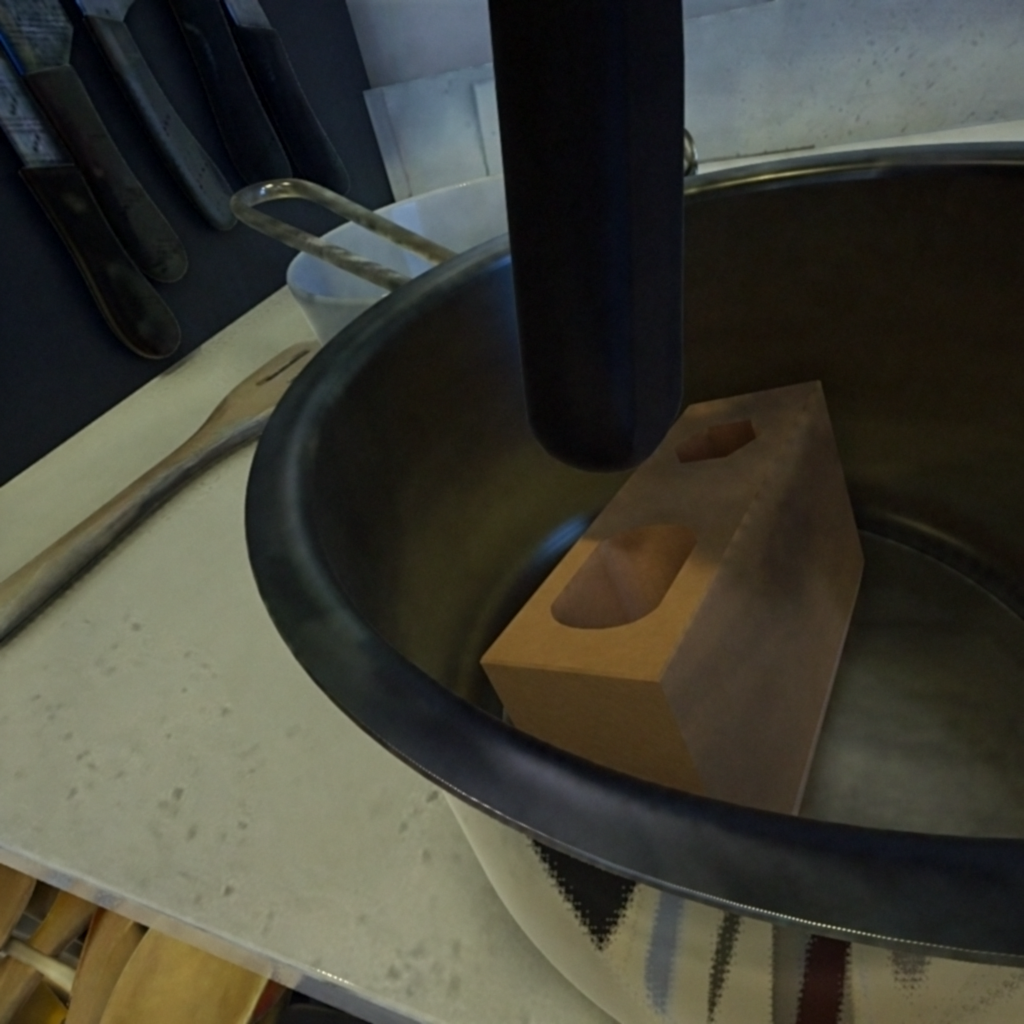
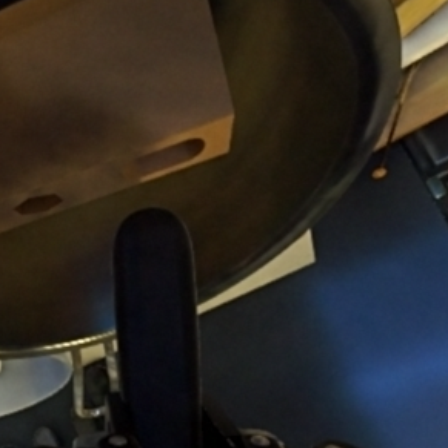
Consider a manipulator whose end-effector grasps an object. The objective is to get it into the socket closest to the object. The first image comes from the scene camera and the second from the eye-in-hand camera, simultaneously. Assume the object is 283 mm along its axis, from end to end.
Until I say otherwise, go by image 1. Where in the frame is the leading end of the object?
(609, 468)

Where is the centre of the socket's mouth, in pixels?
(624, 572)

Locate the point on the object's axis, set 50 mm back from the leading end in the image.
(588, 151)

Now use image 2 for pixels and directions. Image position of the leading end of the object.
(148, 211)

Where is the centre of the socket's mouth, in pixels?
(163, 159)

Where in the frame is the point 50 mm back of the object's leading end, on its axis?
(157, 340)

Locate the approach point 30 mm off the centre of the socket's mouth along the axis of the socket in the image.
(182, 239)

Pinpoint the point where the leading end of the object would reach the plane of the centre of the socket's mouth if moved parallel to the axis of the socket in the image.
(138, 170)

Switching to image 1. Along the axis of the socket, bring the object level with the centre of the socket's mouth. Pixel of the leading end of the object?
(638, 542)

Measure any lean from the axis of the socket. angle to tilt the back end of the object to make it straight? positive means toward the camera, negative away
-2°

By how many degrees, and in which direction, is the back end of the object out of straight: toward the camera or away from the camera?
2°, toward the camera

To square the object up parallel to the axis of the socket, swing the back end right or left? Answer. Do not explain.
left

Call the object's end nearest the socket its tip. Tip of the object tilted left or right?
Left

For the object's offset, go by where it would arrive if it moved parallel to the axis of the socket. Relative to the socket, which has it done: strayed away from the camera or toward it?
away

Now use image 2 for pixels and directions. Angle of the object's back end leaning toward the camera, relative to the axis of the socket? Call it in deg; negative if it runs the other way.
14

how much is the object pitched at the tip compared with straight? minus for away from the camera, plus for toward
-14°
